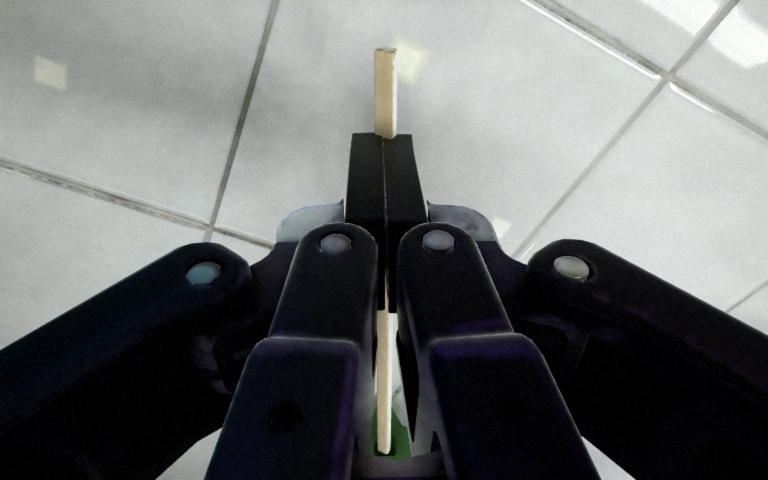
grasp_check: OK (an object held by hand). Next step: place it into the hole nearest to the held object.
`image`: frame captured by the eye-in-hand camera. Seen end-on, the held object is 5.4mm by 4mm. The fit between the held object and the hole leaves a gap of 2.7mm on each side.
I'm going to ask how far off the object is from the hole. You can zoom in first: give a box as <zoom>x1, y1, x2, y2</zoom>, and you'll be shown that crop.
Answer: <zoom>340, 380, 440, 480</zoom>
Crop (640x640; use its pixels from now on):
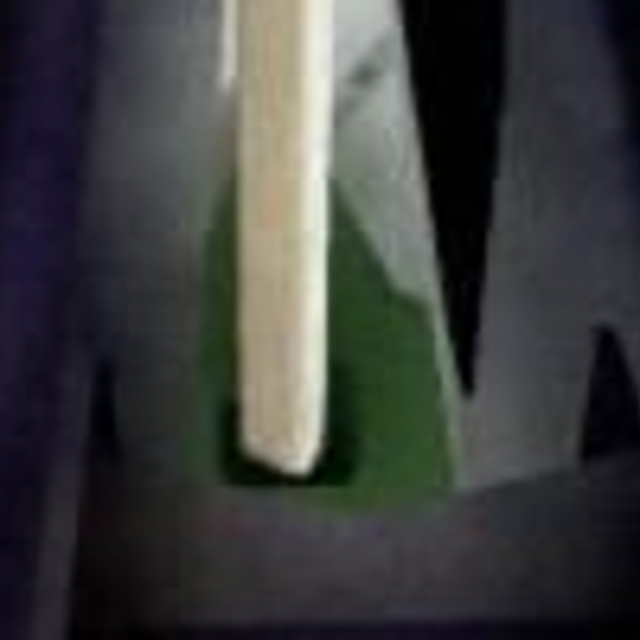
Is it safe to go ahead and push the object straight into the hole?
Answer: Not yet. Turn the object 26° anticlockwise, as seen from its tail end. Move the object 3.0 mm further from the camera. Then guide it straight in.
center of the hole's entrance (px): x=289, y=424
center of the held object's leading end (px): x=282, y=439
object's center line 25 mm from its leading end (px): x=282, y=274
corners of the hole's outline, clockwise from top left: x=215, y=365, x=358, y=359, x=366, y=484, x=218, y=491
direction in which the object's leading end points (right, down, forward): [0.00, 0.75, 0.66]
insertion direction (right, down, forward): [0.00, 0.77, 0.63]
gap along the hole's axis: 3.9 mm
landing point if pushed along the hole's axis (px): x=282, y=465
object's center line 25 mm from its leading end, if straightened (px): x=281, y=262
